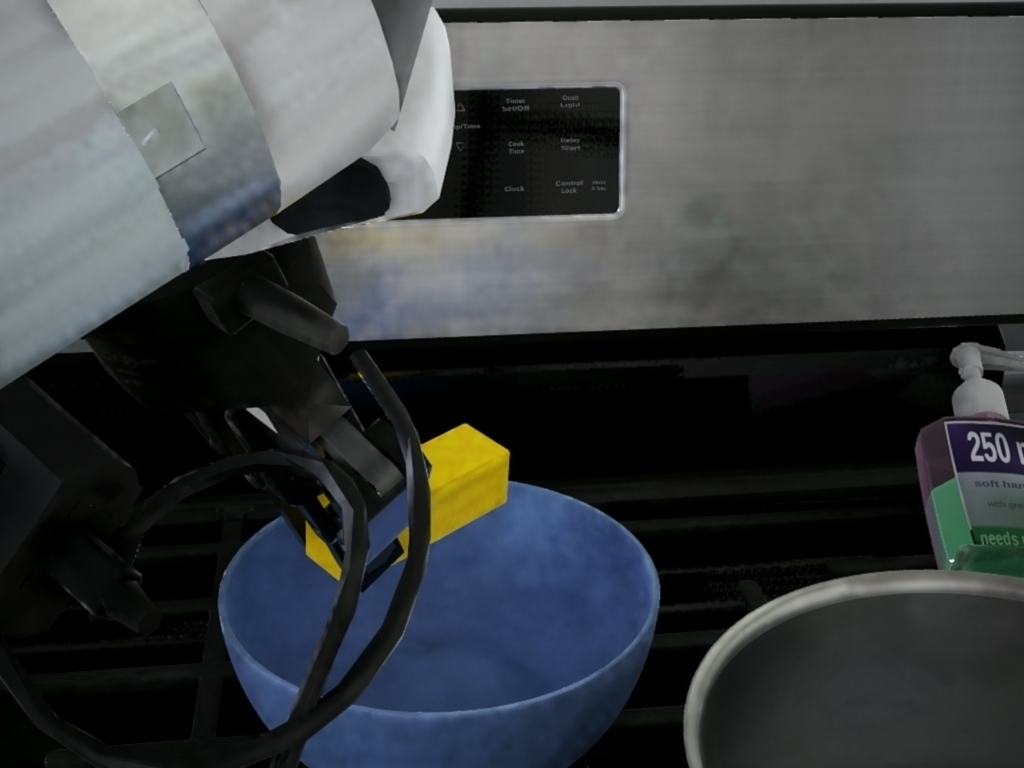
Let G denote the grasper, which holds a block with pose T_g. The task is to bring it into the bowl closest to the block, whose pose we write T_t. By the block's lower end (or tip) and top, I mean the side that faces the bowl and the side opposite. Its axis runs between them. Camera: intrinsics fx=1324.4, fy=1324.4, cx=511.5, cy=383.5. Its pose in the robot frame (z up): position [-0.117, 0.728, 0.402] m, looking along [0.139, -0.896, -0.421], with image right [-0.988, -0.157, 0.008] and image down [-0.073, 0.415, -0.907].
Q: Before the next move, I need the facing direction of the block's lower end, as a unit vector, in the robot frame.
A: [0.07, -0.12, -0.99]

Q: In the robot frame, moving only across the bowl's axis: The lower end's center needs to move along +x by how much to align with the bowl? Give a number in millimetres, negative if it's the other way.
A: -13.3

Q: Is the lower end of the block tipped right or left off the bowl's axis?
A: Left

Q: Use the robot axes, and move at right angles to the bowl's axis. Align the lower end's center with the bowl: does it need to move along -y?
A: No

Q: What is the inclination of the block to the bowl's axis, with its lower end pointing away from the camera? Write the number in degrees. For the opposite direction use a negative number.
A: 8

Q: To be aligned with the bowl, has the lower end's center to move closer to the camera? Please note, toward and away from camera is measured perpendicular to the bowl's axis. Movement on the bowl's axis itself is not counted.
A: Yes

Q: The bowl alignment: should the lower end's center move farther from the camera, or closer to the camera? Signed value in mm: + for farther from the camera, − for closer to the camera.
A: -9.1

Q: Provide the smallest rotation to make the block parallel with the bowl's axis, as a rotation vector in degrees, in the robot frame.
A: [7, 4, 0]

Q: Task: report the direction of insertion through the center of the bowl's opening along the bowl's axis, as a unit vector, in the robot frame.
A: [0.00, 0.00, -1.00]
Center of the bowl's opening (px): x=440, y=580
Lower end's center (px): x=409, y=528
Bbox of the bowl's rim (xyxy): [224, 478, 653, 716]
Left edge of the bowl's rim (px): x=225, y=587
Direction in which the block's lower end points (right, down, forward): [-0.05, 0.84, 0.53]
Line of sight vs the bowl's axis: 57°
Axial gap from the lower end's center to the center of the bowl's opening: 18.4 mm
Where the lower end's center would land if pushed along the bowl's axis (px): x=410, y=568
